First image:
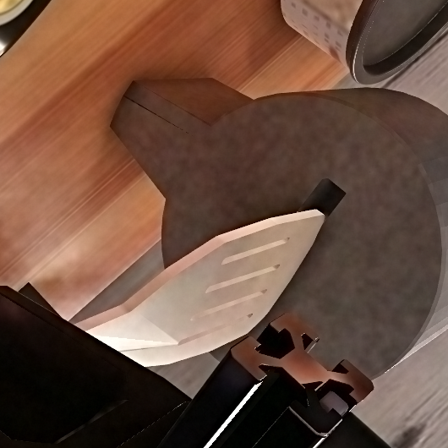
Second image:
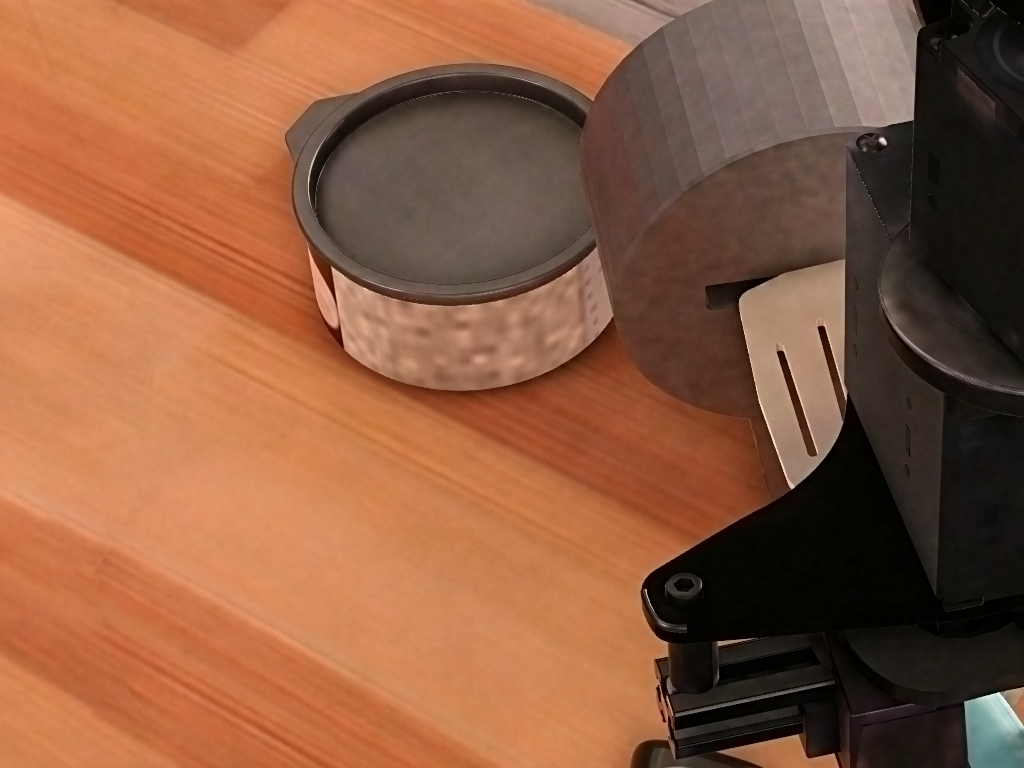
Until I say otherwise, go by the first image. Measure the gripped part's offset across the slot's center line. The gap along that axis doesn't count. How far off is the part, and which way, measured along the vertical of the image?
4.8 mm toward the bottom
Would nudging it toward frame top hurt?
No
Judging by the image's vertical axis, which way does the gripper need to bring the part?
Up
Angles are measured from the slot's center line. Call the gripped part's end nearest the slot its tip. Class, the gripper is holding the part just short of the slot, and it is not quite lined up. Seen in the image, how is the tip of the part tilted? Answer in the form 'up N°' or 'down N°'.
down 2°
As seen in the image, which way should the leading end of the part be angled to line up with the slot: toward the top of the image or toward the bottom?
top
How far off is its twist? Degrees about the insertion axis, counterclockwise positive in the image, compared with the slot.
+6
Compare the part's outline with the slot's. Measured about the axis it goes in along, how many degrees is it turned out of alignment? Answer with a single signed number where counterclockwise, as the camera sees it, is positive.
+6 degrees
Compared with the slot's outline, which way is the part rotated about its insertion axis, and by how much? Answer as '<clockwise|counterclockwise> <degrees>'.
counterclockwise 6
